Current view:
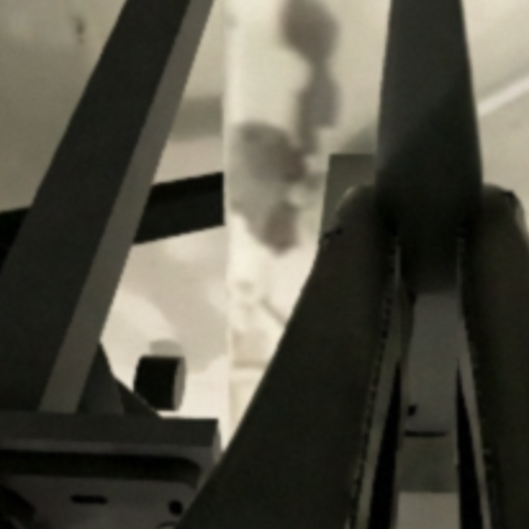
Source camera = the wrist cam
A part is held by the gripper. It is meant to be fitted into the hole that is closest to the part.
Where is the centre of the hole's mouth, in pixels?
(412, 424)

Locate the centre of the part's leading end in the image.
(431, 423)

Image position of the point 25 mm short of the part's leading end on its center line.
(429, 345)

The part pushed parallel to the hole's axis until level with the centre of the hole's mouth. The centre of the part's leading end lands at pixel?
(431, 437)

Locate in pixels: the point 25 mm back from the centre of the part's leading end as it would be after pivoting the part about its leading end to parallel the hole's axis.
(430, 285)

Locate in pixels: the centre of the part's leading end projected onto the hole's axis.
(412, 410)

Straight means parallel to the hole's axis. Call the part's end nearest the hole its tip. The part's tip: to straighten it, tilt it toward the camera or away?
Toward, by 16.6°.

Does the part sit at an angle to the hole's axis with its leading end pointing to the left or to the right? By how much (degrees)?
Right, 0.6 degrees

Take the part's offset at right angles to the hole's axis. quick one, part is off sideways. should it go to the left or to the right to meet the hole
to the left

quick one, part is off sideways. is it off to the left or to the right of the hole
to the right

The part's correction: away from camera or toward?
Away from the camera.
